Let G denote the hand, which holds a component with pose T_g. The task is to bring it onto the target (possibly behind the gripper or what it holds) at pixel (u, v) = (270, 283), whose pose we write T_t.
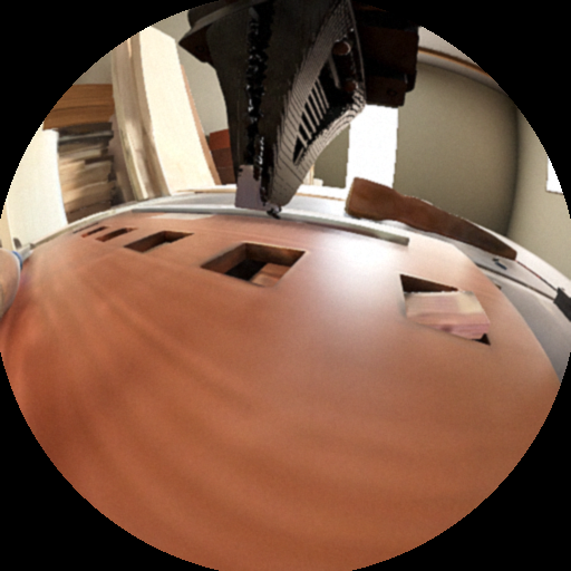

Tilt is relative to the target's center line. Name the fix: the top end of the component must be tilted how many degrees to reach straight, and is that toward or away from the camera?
10 degrees toward the camera
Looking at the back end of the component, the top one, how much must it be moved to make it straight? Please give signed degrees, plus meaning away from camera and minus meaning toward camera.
-10°
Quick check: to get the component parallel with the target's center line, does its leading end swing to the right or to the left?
Right
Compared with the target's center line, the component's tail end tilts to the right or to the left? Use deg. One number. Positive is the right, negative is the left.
6
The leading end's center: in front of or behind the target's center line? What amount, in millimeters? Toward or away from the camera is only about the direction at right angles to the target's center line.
In front, 6.6 mm
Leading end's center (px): x=259, y=210
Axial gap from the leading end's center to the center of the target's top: 29.9 mm
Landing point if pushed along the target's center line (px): x=260, y=291
